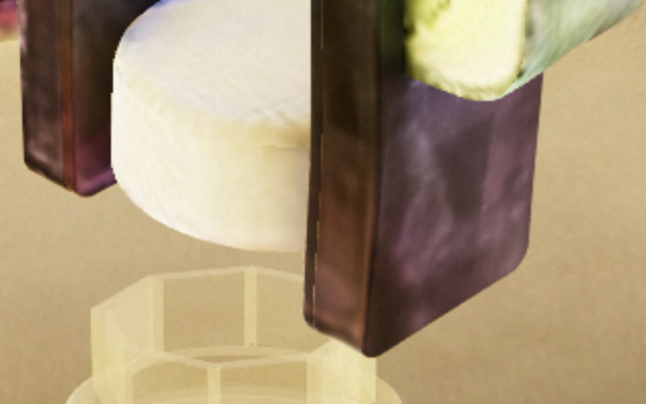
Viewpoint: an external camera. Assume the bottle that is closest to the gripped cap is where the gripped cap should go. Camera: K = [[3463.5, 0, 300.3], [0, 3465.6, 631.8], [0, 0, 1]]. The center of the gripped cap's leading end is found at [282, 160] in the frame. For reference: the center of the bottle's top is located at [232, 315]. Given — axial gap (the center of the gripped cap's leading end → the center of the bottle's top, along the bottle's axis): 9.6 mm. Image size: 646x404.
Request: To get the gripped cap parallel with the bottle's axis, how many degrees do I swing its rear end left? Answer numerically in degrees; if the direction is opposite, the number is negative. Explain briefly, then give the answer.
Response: Bottom at [282, 160]
10 mm back along its center line: [285, 57]
If it were straight, that would be at [282, 46]
The difference has a component of 2.9 px right
At about 11.97 px/mm, that's 2.9 / 11.97 = 0.2 mm
Its rear end leans asin(0.2 / 10) = 1° that way, so its bottom points left
Answer: 1

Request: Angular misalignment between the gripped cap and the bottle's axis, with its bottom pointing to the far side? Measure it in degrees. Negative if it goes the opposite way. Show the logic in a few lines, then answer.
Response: If it were straight, the gripped cap would be seen about 71° from end-on
It's seen about 59° from end-on
Its rear end leans 71 - 59 = 12° to the near side, so its bottom points to the far side
Answer: 12

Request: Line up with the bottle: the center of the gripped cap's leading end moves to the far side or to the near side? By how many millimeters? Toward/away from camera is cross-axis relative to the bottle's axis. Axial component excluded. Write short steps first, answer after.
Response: Bottom at [282, 160], bottle at [232, 315]
Gap along the axis ≈ 9.6 mm
Pushed straight on, it lands at [282, 267]
Its miss has a component of 48.3 px to the far side
Scale that way ≈ 4.25 px/mm
Offset = 48.3 / 4.25 = 11.4 mm
Answer: near side, 11.4 mm

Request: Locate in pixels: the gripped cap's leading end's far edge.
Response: [282, 73]

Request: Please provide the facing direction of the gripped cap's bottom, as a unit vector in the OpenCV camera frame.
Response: [-0.03, 0.78, 0.63]

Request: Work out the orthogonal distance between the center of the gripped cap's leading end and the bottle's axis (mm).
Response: 12.1 mm
